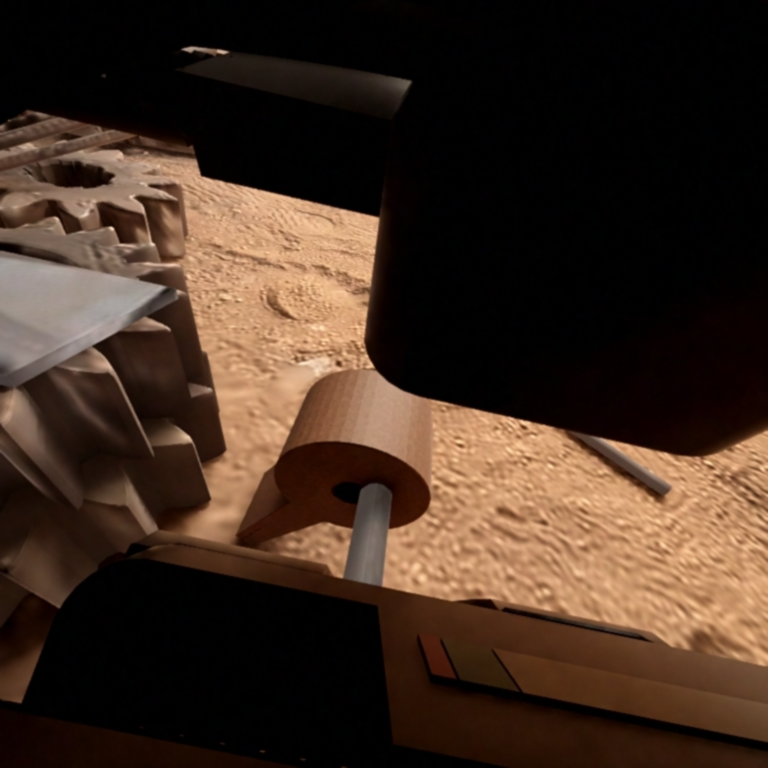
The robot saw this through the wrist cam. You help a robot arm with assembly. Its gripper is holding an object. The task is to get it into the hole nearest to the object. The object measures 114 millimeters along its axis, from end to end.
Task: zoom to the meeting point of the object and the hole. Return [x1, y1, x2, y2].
[290, 440, 470, 620]
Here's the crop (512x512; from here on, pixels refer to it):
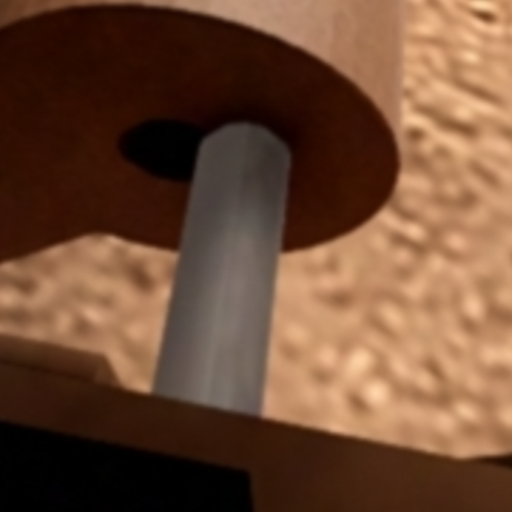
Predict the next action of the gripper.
Tilt the object's tail end 7.9° away from the camera, pivoting on its leading end. Move the object 9.8 mm left and 4.9 mm away from the camera. Then guide it straight in.
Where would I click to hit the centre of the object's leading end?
(244, 153)
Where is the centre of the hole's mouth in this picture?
(173, 151)
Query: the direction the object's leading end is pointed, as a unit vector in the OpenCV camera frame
[0.11, -0.55, 0.83]
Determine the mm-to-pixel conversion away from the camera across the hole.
3.6
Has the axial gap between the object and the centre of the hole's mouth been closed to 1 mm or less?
Yes
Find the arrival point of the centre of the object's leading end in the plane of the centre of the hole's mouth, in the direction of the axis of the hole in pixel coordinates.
(245, 147)
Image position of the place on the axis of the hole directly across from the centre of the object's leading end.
(172, 157)
